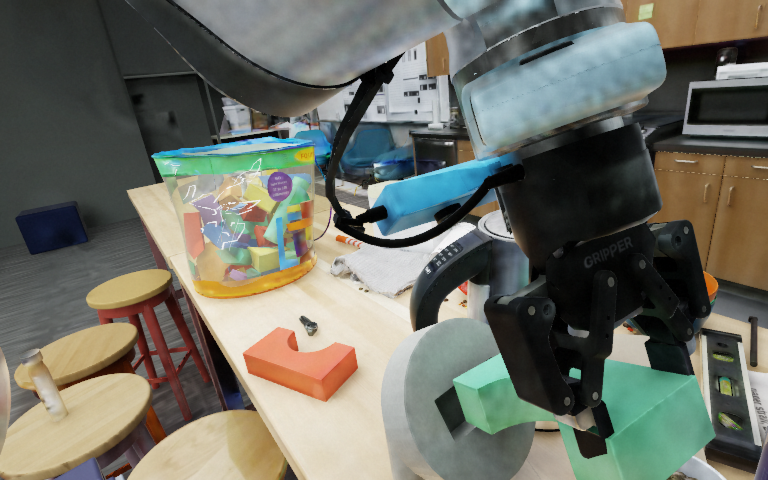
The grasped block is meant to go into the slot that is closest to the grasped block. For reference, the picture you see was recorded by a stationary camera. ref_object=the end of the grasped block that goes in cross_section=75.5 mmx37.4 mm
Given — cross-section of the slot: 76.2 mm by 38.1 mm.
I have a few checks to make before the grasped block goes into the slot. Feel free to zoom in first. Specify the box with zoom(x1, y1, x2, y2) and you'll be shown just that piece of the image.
zoom(380, 140, 720, 480)
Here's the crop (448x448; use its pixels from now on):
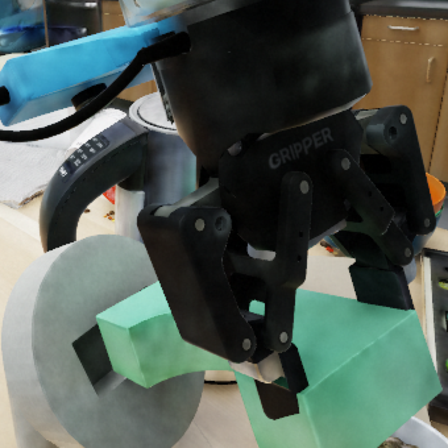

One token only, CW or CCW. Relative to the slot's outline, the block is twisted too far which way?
CW

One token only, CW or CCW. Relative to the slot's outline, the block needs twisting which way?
CCW

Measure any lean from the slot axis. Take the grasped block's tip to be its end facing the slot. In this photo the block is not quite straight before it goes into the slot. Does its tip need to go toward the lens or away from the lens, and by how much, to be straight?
Toward the lens, 6°

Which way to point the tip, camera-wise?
Toward the camera.

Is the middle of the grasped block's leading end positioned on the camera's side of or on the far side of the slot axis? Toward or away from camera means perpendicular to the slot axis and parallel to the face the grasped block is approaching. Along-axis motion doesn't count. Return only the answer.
far side

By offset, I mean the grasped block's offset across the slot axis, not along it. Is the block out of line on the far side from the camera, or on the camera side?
On the far side from the camera, 14 mm.
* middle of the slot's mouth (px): (125, 339)
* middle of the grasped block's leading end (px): (148, 317)
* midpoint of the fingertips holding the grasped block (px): (350, 395)
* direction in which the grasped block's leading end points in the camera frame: [-0.37, 0.12, 0.92]
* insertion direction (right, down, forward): [-0.44, 0.37, 0.82]
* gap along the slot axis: 11 mm
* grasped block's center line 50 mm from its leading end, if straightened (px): (205, 309)
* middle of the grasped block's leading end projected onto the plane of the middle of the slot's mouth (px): (137, 318)
